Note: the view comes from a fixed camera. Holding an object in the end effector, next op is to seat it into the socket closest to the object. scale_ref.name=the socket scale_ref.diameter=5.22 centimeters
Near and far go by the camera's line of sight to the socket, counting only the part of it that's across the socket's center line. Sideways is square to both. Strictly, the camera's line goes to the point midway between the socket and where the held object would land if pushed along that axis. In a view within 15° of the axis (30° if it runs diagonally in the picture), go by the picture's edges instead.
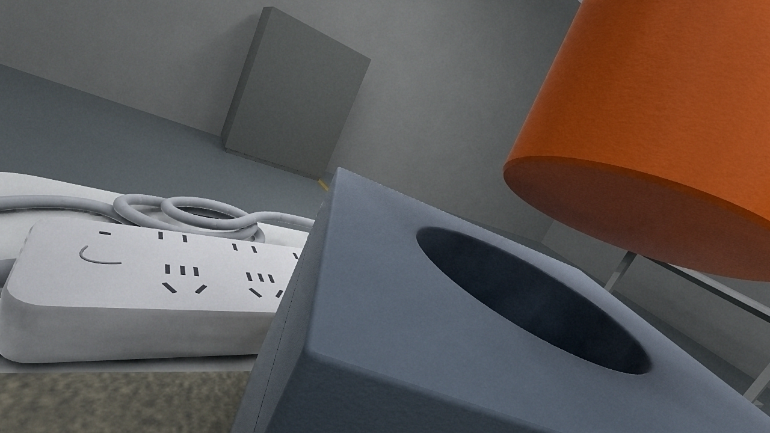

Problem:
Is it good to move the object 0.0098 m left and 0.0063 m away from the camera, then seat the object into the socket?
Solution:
No. Swing the object's tail end 6 degrees right and 15 degrees towards the camera, pivoting on its leading end. Then make that move, and slide it straight in.
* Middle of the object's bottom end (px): [626, 222]
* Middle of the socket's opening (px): [524, 285]
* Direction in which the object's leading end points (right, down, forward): [-0.44, 0.90, -0.04]
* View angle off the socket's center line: 77 degrees
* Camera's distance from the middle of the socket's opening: 9.3 cm
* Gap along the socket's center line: 0.0213 m
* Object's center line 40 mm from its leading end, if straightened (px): [767, 1]
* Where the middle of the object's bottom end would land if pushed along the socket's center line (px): [565, 318]
